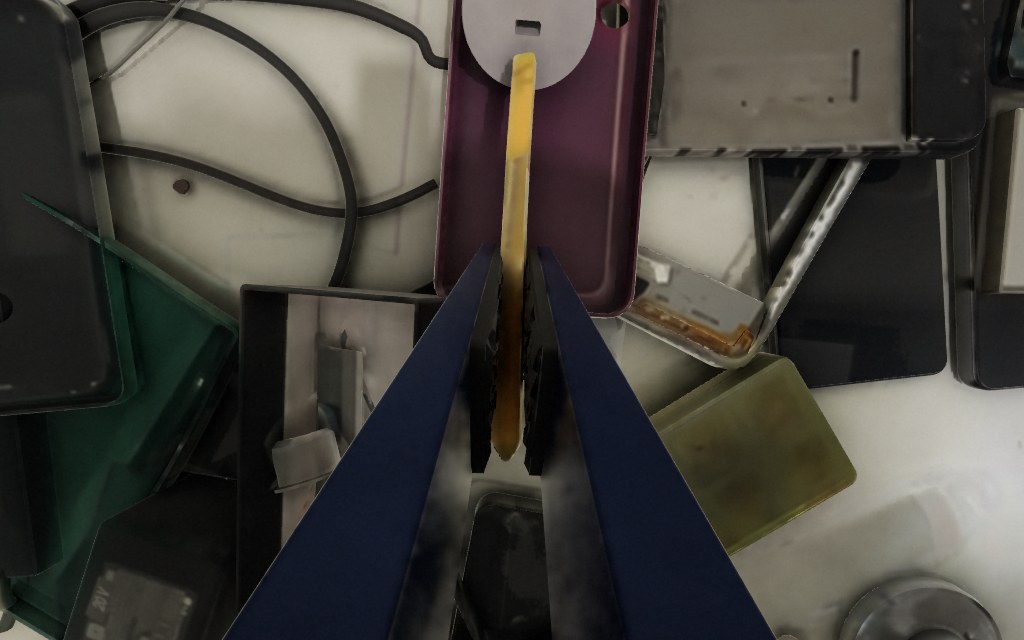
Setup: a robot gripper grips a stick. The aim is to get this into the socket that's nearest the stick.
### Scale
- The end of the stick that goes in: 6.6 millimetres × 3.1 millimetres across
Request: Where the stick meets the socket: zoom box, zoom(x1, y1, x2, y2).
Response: zoom(430, 0, 600, 170)
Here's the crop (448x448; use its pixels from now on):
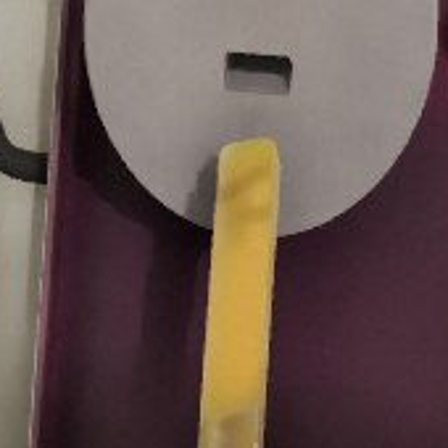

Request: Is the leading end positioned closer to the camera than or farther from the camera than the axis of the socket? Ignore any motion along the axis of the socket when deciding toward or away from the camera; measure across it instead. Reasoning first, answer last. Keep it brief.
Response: Leading end at (249, 150), socket at (257, 74)
Gap along the axis ≈ 4.7 mm
Pushed straight in, it lands at (252, 117)
Its miss has a component of 43.5 px farther from the camera
Scale that way ≈ 10.27 px/mm
Offset = 43.5 / 10.27 = 4.2 mm
So: Farther

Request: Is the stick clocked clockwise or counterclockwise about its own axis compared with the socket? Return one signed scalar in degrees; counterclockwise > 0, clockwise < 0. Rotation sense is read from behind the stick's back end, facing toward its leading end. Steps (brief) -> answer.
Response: Across its leading end, its midline runs from (222, 157) to (278, 143)
Matched to the socket, that would run from (221, 148) to (278, 152)
So it's rolled about 17° counterclockwise
So: +17

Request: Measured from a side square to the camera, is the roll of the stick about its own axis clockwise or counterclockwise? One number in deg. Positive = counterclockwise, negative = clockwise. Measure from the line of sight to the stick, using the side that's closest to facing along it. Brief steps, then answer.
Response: Across its leading end, its midline runs from (222, 157) to (278, 143)
Square to the camera, that would run from (221, 148) to (278, 151)
So it's rolled about 17° counterclockwise
So: +17

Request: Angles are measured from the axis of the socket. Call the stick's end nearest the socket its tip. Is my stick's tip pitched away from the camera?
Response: No.

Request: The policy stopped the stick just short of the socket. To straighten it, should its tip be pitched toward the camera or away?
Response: Its tip should be pitched away from the camera.

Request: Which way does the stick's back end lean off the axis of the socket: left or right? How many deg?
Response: 1° right

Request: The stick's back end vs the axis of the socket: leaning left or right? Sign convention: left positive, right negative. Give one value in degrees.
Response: -1

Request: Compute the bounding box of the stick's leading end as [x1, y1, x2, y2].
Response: [218, 129, 280, 169]

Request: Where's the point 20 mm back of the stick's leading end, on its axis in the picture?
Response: (241, 302)

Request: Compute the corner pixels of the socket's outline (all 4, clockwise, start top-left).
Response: (224, 51), (293, 57), (289, 96), (223, 91)

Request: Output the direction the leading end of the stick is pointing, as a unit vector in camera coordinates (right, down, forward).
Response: [0.05, -0.98, 0.20]

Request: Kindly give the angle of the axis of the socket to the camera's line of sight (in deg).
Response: 33

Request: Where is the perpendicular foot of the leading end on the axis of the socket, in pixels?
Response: (255, 108)
